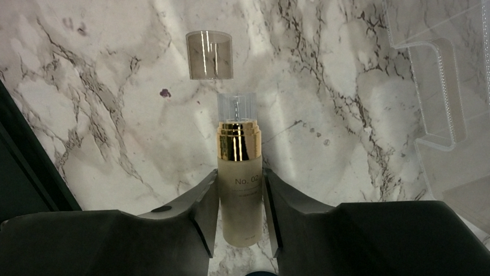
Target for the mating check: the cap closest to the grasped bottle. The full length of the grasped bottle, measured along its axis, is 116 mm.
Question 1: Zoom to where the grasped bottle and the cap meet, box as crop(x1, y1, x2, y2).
crop(150, 40, 320, 210)
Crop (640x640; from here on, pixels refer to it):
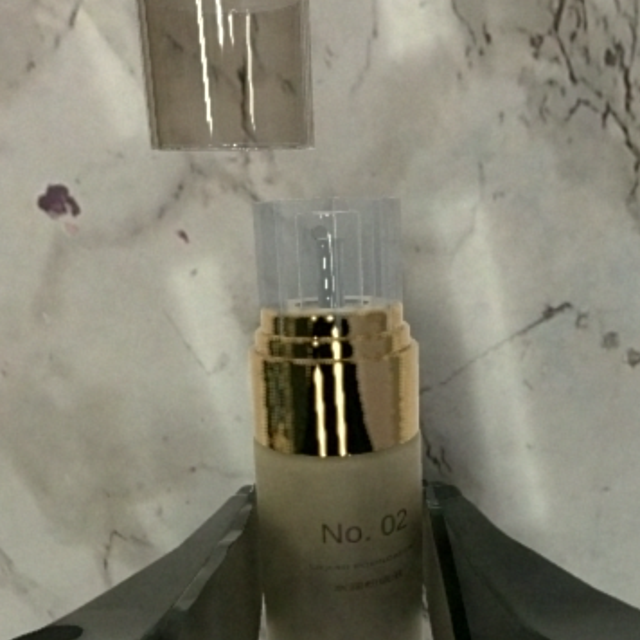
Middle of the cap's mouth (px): (234, 149)
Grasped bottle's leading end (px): (326, 199)
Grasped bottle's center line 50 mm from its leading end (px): (337, 450)
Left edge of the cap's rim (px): (156, 150)
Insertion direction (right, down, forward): [-0.02, -0.95, -0.30]
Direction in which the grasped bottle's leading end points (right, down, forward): [-0.03, -0.97, -0.22]
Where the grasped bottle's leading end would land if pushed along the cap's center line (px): (325, 146)

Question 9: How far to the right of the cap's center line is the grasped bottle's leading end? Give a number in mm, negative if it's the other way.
+18

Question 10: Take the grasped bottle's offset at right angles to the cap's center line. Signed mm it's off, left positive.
-18 mm

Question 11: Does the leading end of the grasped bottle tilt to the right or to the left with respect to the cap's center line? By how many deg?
Left, 0.4 degrees

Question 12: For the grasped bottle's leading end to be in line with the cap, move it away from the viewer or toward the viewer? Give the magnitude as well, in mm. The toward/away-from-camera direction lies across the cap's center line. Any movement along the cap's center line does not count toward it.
Can't tell exactly from this view: somewhere between 2 mm away and 25 mm away. A closer look or another angle would help.

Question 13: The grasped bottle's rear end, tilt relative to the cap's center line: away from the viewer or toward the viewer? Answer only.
Toward
